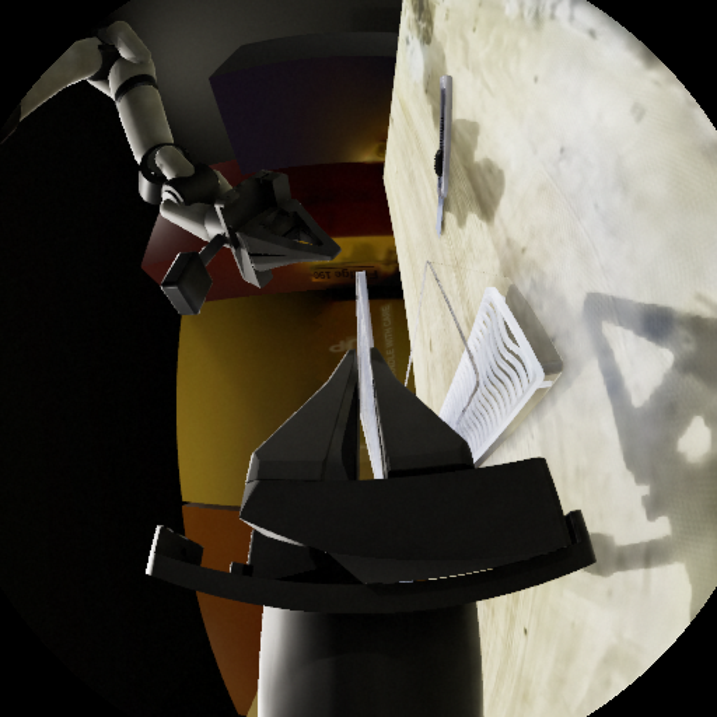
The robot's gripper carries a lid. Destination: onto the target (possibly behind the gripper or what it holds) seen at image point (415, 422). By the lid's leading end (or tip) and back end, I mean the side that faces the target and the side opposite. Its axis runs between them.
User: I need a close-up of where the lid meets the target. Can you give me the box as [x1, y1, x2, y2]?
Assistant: [250, 210, 680, 640]
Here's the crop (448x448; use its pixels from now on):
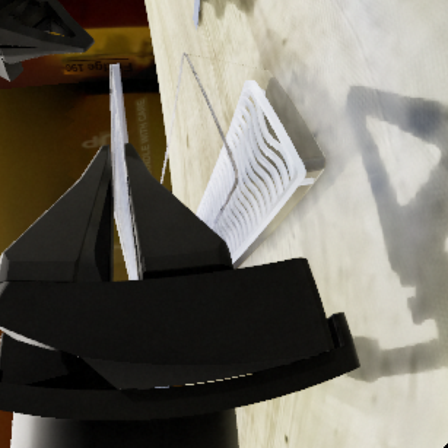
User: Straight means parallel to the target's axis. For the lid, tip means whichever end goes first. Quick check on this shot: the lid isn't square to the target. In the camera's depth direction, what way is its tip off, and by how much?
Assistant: Toward the camera, 6°
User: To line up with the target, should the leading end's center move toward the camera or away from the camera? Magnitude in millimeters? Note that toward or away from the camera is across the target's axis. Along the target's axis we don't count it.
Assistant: Can't tell exactly from this view: probably between 21 mm toward and 4 mm away. A closer look or another angle would help.
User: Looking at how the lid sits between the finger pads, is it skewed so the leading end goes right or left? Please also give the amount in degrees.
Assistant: Hard to tell from this view: probably between 52° right and 101° right. I'd look again from closer, or from another side.
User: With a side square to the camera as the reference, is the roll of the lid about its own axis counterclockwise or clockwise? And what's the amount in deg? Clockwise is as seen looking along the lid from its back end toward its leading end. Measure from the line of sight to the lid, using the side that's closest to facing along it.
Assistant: 25° counterclockwise
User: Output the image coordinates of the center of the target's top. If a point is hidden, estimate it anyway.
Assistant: (171, 221)
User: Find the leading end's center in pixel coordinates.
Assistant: (135, 230)
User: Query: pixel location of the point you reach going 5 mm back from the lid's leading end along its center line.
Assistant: (130, 231)
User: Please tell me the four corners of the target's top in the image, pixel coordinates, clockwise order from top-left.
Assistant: (182, 47), (239, 178), (161, 309), (150, 233)
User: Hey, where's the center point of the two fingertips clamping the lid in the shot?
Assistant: (118, 154)
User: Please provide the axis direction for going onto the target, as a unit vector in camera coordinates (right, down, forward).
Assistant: [1.00, -0.07, 0.03]
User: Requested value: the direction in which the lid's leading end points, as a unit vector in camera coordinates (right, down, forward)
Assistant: [0.99, -0.09, -0.08]
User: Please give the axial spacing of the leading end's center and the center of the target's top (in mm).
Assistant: 32
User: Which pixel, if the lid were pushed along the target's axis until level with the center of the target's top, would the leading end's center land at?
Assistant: (169, 227)
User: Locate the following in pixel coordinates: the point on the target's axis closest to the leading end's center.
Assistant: (136, 224)
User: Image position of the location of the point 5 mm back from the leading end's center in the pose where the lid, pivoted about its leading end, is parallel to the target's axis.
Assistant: (130, 231)
